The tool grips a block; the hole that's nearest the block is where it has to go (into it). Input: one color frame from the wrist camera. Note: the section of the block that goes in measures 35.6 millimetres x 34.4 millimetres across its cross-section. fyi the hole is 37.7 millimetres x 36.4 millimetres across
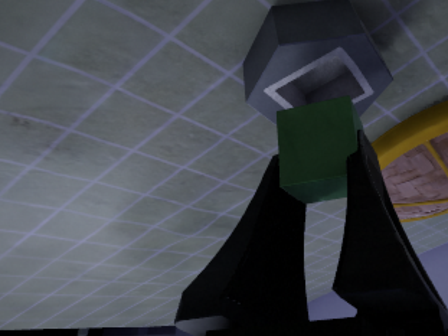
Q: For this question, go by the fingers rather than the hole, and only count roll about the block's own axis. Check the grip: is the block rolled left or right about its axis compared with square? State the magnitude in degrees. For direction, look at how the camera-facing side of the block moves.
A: Right, 9.0°
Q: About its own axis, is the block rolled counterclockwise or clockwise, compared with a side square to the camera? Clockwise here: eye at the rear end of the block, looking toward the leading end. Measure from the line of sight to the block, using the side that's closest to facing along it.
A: Counterclockwise
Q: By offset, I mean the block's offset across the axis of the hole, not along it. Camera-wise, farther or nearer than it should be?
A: Nearer
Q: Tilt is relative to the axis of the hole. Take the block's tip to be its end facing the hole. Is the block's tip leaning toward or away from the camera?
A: It's leaning toward the camera.
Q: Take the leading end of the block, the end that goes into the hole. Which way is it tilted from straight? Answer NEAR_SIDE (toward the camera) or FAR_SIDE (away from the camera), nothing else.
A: NEAR_SIDE
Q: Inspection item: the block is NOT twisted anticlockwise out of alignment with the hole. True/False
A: True
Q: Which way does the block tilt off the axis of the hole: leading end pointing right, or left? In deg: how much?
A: Right, 8.8°
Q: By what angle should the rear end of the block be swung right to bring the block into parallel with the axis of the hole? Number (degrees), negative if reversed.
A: +8.8
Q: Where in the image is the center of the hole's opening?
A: (322, 91)
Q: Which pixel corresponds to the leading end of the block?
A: (322, 118)
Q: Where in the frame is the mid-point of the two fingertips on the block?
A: (329, 158)
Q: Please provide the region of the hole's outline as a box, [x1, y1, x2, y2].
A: [274, 54, 366, 122]
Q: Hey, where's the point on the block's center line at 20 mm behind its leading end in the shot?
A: (326, 156)
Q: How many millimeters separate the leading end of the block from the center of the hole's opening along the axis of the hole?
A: 19.0 mm
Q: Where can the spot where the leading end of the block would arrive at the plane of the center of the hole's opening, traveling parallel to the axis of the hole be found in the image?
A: (315, 90)
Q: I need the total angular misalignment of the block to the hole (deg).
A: 12.6°
